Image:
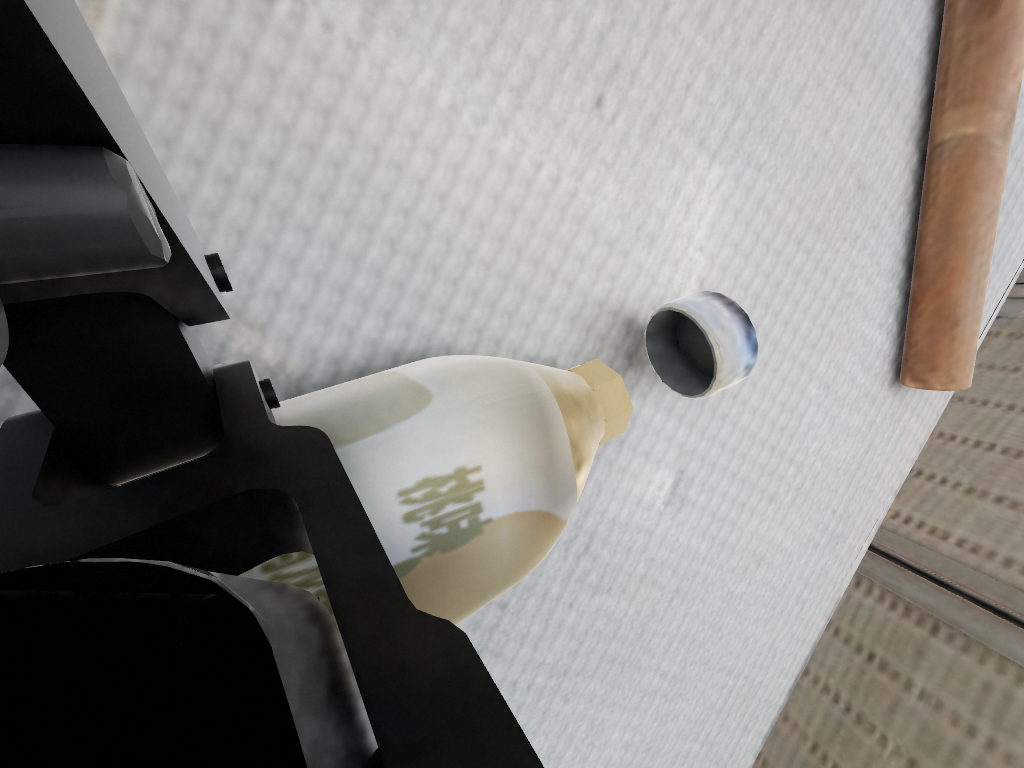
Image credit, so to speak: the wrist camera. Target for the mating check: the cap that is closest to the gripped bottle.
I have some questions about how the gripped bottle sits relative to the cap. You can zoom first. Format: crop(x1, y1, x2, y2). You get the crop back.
crop(230, 140, 770, 680)
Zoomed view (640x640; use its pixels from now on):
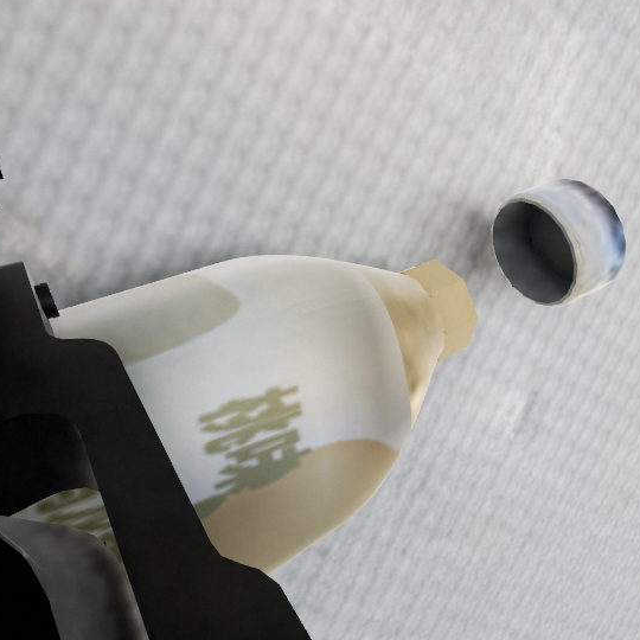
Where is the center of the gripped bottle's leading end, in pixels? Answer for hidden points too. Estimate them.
(439, 304)
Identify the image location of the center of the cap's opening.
(529, 253)
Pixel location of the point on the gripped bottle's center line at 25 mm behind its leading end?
(377, 333)
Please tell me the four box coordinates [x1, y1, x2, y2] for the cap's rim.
[493, 201, 574, 302]
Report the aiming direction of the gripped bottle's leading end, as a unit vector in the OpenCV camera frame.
[0.83, -0.31, 0.45]
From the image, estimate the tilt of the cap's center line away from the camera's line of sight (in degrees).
53 deg
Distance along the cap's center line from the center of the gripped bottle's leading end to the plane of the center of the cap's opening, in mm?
25.7 mm
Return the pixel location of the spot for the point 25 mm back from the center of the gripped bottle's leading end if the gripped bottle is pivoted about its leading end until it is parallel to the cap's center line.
(369, 335)
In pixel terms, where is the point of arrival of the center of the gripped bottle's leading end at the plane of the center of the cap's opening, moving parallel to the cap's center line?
(506, 276)
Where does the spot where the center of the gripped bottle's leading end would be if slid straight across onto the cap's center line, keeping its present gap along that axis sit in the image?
(455, 284)
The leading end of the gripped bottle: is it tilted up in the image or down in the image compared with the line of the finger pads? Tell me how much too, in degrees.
0 deg
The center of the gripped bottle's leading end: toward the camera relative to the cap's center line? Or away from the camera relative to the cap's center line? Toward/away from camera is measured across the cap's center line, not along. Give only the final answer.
Away
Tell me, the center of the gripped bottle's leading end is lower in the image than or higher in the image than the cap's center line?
Lower
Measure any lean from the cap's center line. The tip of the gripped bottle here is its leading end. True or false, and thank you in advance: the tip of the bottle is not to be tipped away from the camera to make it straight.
True
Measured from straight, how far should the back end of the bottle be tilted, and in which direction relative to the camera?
15°, away from the camera
